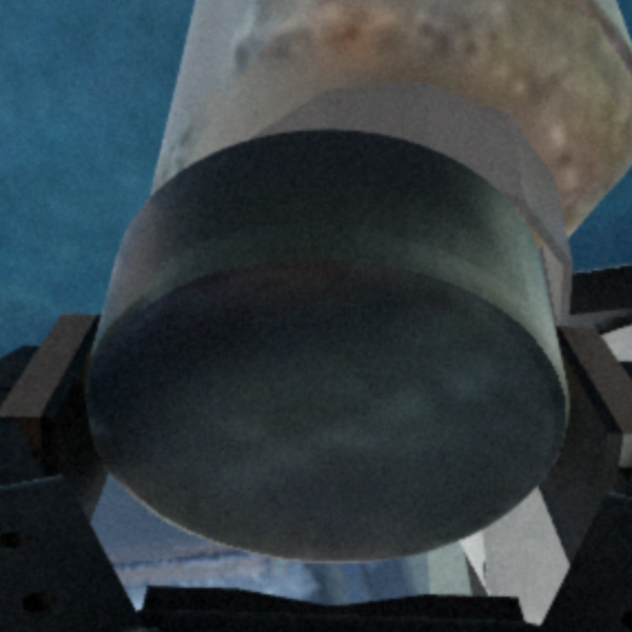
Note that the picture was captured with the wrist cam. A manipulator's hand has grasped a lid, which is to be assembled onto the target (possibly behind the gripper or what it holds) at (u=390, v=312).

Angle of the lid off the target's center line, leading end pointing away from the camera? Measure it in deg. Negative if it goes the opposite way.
0
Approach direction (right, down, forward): [0.05, -0.72, 0.69]
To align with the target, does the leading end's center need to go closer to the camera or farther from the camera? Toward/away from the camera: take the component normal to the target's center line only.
Farther
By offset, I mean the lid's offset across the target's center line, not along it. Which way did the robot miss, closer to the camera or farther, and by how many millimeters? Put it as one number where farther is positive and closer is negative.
-8 mm
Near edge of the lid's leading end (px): (320, 127)
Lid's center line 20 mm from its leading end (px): (325, 412)
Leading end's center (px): (327, 305)
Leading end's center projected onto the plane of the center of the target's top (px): (327, 273)
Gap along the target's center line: 7 mm
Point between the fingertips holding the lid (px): (324, 387)
